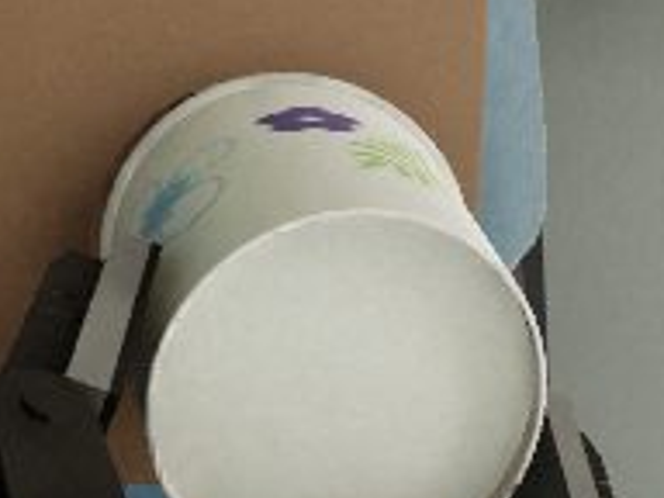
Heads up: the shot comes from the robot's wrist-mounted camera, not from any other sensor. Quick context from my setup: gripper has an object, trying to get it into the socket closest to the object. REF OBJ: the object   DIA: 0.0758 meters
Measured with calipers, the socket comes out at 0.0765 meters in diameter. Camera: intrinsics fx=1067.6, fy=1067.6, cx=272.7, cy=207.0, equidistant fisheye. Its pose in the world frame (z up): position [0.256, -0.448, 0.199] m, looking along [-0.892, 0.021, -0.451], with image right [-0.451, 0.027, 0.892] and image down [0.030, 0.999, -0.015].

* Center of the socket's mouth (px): (264,252)
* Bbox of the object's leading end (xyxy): [102, 73, 464, 420]
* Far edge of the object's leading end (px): (459,287)
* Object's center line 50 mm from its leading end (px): (316,328)
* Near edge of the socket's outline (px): (91,226)
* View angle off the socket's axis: 18 degrees
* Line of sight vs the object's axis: 15 degrees
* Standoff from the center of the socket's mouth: 15 mm
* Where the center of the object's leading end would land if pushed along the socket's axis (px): (263,251)
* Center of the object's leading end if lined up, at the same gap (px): (286,255)
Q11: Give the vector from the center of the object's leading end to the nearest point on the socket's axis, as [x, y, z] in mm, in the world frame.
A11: [-0.1, 0.2, 0.1]
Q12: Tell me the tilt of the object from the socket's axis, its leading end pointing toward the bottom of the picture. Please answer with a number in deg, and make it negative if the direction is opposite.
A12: -13
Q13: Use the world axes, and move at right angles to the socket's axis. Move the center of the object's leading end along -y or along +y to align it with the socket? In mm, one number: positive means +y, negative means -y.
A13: 0
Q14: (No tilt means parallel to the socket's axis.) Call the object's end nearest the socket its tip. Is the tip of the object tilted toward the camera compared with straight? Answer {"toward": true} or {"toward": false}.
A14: {"toward": false}
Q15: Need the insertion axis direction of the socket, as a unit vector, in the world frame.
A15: [-0.70, 0.01, -0.71]
